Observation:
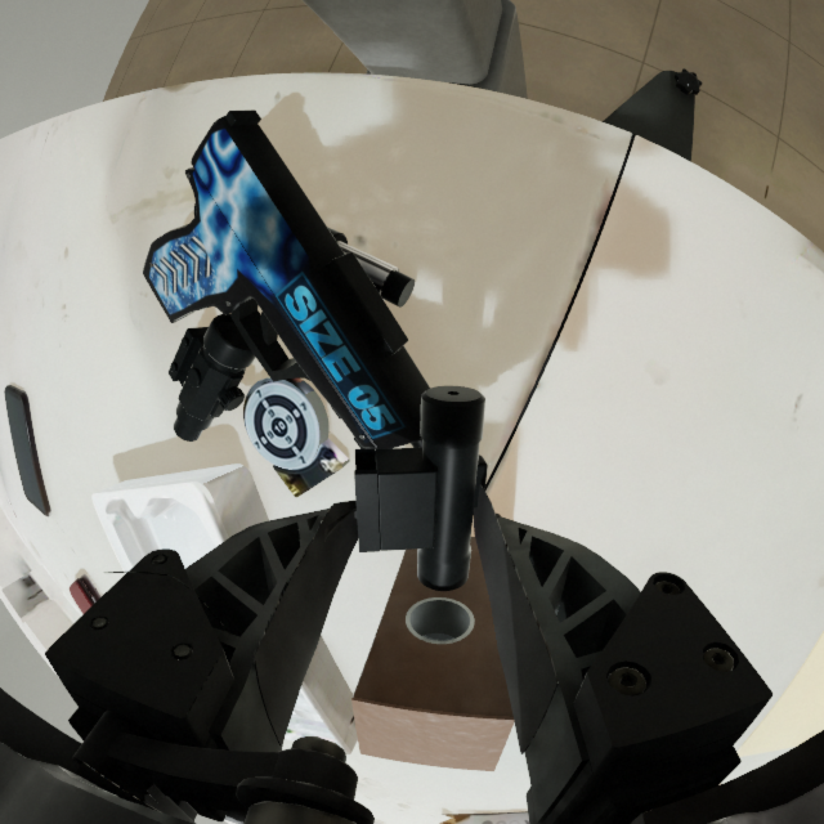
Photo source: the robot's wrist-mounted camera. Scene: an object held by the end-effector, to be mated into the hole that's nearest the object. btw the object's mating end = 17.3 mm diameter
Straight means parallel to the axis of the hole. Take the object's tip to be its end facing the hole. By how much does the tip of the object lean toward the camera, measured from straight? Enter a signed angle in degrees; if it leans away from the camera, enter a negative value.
-4°

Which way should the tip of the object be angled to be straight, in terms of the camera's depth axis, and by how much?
Toward the camera, 4°

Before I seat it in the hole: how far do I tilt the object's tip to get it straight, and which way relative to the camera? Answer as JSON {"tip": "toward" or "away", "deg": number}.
{"tip": "toward", "deg": 4}

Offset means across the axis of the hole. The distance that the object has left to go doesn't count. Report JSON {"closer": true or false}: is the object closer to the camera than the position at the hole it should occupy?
{"closer": false}
